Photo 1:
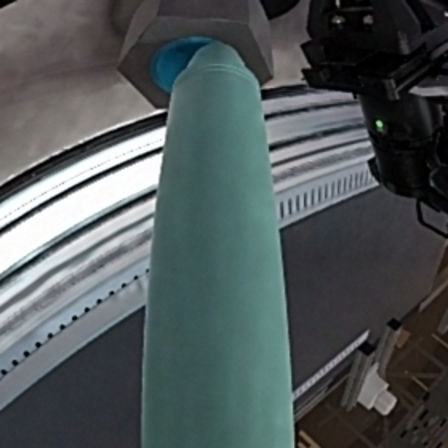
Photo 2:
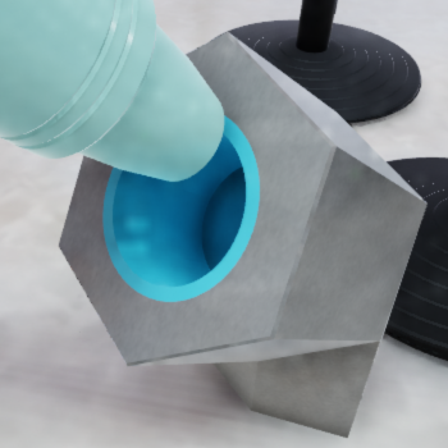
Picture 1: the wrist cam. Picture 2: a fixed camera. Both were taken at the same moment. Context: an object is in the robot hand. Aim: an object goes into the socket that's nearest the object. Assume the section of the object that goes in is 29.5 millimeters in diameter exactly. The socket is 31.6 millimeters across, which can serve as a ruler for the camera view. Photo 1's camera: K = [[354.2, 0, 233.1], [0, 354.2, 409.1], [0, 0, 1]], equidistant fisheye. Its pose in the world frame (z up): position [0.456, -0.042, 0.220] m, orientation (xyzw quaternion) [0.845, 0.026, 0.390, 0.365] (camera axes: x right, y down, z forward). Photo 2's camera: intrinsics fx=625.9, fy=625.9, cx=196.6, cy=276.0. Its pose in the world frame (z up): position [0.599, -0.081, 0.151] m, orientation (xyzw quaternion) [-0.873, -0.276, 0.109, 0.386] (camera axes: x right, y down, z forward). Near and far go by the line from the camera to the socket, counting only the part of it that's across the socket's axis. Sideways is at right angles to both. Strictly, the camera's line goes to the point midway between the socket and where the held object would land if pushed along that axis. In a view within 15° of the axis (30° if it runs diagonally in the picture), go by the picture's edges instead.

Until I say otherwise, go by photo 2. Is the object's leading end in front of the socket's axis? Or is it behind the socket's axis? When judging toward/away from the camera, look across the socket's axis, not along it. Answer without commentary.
in front

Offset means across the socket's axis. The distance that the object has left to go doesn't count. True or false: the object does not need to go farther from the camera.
False

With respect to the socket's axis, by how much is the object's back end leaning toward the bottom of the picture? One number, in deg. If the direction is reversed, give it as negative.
-7

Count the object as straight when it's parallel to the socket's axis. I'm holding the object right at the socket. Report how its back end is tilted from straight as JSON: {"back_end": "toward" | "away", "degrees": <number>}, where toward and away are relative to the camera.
{"back_end": "away", "degrees": 5}

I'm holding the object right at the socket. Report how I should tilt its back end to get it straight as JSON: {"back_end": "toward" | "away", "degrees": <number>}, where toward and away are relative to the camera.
{"back_end": "toward", "degrees": 5}
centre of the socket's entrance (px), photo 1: [195, 69]
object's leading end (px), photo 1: [216, 59]
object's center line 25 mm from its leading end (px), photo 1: [215, 89]
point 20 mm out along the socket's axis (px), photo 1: [192, 99]
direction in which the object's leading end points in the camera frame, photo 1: [-0.02, -1.00, 0.08]
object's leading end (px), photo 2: [189, 139]
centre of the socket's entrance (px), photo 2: [174, 203]
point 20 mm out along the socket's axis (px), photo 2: [98, 180]
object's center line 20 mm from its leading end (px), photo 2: [111, 86]
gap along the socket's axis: 3.0 mm
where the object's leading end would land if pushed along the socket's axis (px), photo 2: [199, 143]
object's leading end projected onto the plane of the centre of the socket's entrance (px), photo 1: [216, 55]

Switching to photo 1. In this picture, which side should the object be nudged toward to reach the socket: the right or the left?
It should be nudged toward the left.

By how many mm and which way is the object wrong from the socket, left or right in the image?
7.8 mm right
